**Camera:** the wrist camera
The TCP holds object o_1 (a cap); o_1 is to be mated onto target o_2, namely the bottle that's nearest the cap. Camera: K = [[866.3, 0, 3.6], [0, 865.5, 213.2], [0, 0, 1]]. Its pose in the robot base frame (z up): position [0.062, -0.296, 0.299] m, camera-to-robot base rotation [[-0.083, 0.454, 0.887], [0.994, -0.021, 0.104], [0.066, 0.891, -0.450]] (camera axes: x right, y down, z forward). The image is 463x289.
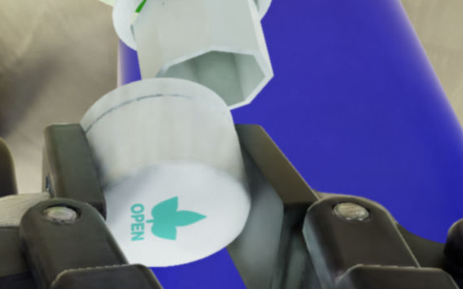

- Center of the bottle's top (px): [207, 84]
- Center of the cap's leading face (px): [153, 135]
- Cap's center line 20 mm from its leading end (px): [166, 216]
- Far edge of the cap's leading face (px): [164, 184]
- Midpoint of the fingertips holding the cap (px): [148, 169]
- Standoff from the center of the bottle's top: 9.2 mm
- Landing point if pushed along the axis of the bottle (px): [146, 95]
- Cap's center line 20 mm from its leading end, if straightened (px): [169, 229]
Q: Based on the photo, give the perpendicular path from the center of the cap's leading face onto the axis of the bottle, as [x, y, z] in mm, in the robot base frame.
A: [-3.6, 11.3, 0.0]
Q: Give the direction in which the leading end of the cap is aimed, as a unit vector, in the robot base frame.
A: [0.21, 0.08, -0.97]
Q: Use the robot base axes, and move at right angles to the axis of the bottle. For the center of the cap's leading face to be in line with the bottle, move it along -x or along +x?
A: -x
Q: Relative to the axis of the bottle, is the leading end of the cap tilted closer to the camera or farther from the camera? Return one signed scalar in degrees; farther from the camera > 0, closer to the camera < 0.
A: 12.9
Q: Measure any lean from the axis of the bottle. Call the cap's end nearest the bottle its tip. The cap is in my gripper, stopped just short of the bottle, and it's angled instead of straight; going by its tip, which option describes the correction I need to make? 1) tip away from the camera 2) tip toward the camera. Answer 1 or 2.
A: 2
